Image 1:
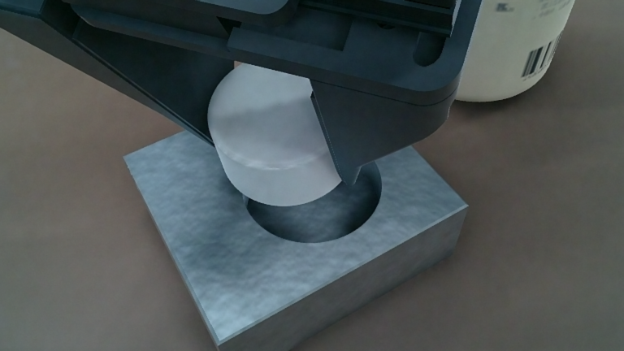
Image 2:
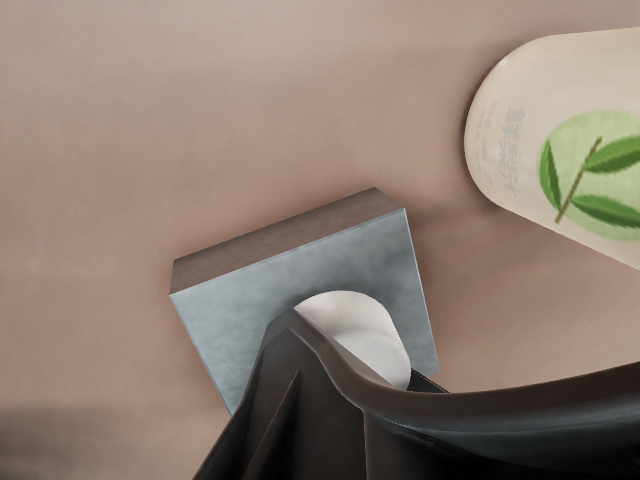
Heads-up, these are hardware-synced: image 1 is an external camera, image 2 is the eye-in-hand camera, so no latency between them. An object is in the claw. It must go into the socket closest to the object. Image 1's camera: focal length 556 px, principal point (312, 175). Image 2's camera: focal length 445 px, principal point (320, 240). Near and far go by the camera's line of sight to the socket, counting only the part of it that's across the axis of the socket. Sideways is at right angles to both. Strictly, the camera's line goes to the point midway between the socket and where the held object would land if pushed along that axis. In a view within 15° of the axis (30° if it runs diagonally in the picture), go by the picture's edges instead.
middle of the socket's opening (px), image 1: (311, 183)
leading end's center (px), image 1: (288, 146)
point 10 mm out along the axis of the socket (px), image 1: (310, 161)
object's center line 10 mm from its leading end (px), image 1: (284, 126)
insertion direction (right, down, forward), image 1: [0.03, 0.62, 0.79]
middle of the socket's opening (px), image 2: (340, 345)
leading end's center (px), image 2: (334, 340)
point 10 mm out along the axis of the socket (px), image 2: (348, 362)
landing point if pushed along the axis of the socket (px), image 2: (327, 326)
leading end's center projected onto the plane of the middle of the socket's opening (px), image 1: (290, 165)
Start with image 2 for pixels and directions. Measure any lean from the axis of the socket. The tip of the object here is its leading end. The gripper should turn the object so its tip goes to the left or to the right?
So the tip goes to the left.
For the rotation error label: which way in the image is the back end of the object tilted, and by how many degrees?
Left, 7°
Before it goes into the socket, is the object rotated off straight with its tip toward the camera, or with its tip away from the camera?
It's rotated with its tip toward the camera.
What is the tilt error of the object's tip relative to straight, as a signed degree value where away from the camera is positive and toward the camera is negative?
-4°
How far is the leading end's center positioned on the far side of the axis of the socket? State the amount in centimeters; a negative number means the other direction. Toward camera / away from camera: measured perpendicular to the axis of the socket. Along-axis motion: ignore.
-0.94
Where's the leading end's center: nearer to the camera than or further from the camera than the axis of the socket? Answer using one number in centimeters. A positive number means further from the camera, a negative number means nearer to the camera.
-0.94
